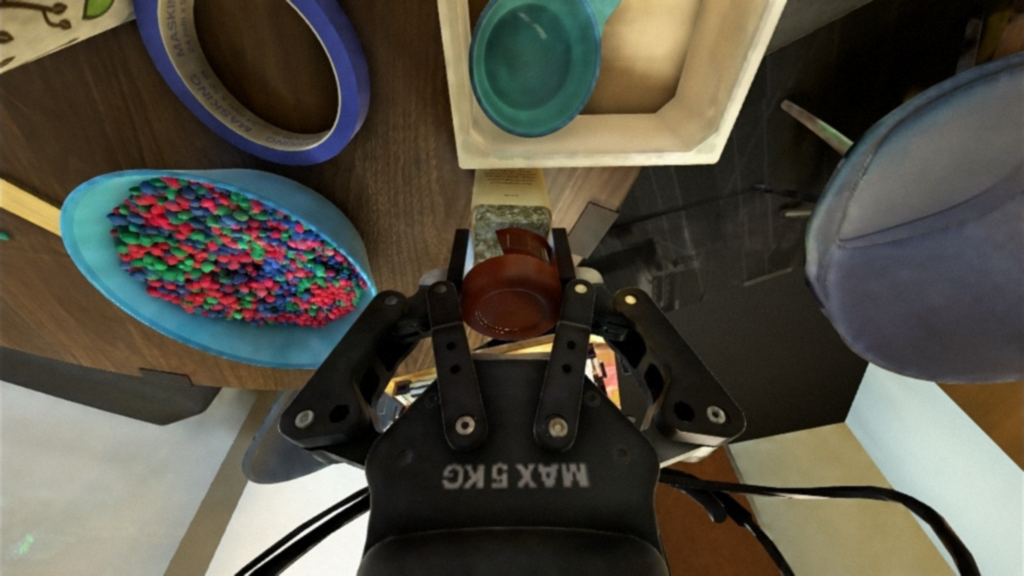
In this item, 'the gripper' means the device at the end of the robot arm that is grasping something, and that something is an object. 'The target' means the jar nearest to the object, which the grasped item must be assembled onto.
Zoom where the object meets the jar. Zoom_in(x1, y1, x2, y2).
zoom_in(440, 180, 590, 330)
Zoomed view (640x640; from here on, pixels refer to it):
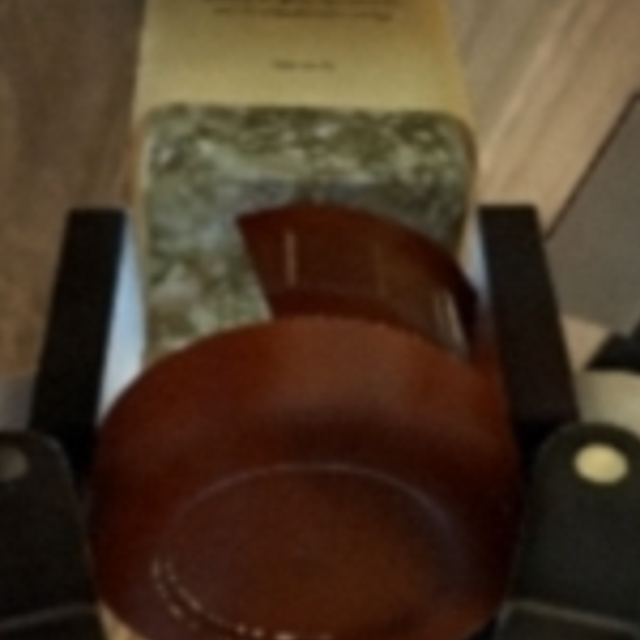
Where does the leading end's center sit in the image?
(305, 473)
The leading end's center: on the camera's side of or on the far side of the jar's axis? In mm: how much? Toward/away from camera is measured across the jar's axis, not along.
4 mm to the camera's side
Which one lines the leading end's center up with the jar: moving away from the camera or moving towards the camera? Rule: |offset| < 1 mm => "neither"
away
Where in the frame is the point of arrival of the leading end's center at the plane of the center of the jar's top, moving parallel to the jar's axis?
(303, 384)
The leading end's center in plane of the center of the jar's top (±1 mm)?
no
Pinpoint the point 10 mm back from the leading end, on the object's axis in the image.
(306, 548)
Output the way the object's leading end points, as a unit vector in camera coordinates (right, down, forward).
[-0.01, -0.74, 0.67]
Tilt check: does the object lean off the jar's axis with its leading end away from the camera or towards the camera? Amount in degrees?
3° towards
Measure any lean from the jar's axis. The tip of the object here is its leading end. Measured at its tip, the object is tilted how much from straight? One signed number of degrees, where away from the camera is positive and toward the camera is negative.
-3°
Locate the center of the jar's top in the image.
(305, 413)
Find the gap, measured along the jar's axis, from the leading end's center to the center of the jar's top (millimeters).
14
